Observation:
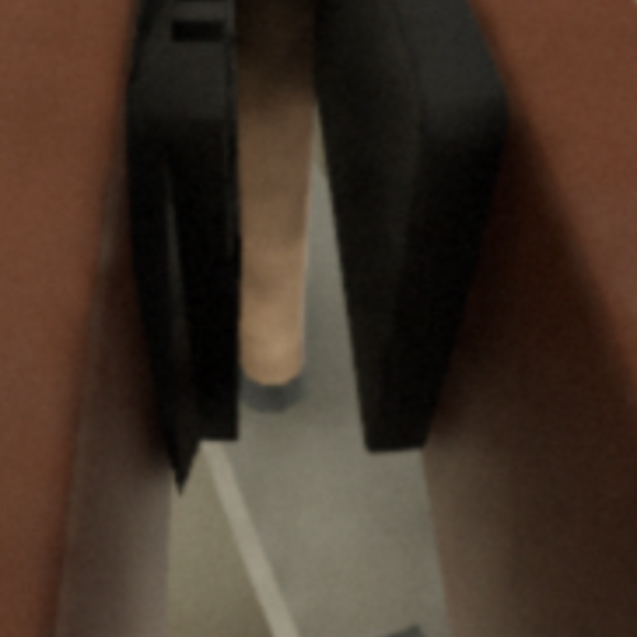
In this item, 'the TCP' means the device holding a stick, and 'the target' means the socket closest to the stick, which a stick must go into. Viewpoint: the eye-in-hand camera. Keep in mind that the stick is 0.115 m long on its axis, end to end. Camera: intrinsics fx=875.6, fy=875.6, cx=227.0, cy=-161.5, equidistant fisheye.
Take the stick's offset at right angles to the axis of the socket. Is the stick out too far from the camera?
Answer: No
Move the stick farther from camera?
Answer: Yes
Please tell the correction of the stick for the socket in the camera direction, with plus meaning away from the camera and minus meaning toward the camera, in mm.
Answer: +3 mm
